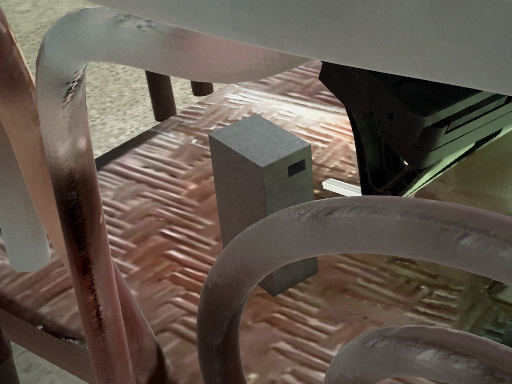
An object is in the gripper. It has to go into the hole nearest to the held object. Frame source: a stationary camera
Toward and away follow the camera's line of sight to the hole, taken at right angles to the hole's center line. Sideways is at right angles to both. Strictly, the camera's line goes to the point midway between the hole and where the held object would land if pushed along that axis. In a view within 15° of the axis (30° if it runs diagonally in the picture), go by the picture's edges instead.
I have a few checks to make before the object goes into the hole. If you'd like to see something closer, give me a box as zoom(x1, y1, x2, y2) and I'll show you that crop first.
zoom(270, 140, 370, 240)
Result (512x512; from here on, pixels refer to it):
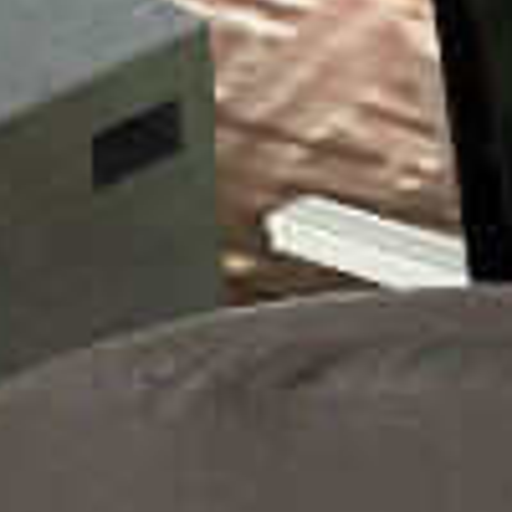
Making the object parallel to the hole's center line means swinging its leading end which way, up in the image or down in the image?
Up
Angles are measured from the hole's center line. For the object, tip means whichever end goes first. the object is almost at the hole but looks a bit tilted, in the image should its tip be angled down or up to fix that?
its tip should be angled up.
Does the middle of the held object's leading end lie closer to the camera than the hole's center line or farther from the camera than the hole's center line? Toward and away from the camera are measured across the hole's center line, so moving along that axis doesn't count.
Farther
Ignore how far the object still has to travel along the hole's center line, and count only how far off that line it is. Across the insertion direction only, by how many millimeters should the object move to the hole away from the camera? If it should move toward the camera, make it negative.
-3.9 mm
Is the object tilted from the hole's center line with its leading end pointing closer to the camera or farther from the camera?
Farther
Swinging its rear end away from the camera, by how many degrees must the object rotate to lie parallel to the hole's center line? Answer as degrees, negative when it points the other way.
8
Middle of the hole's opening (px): (137, 143)
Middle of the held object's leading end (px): (288, 220)
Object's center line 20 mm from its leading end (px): (432, 267)
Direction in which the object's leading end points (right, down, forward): [-0.58, -0.22, 0.78]
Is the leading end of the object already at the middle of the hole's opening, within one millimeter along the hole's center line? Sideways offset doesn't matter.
No
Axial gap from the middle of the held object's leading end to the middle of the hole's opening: 0.0177 m
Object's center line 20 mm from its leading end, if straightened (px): (435, 307)
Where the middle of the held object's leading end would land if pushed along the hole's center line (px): (166, 148)
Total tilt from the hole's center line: 12°
